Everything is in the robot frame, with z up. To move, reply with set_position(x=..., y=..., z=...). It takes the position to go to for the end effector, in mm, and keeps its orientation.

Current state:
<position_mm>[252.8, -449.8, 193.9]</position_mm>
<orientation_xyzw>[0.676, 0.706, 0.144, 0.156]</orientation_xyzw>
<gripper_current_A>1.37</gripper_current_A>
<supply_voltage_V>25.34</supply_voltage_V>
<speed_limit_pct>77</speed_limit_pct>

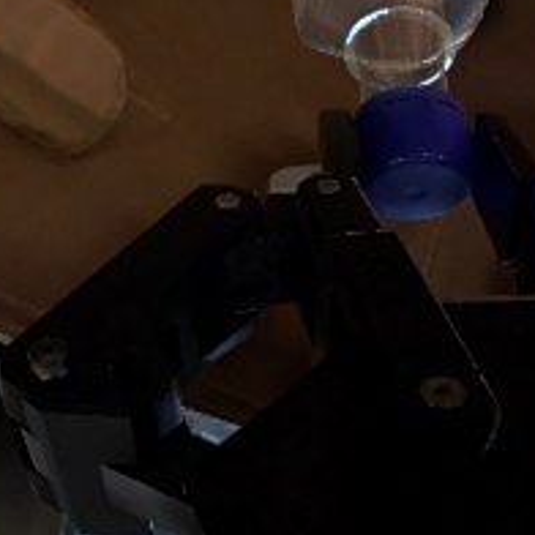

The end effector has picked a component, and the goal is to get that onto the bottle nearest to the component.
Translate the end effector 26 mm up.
set_position(x=252.8, y=-449.8, z=219.9)
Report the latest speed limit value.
77%
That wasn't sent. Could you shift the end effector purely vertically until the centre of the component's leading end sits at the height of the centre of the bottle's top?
set_position(x=252.8, y=-449.8, z=185.7)
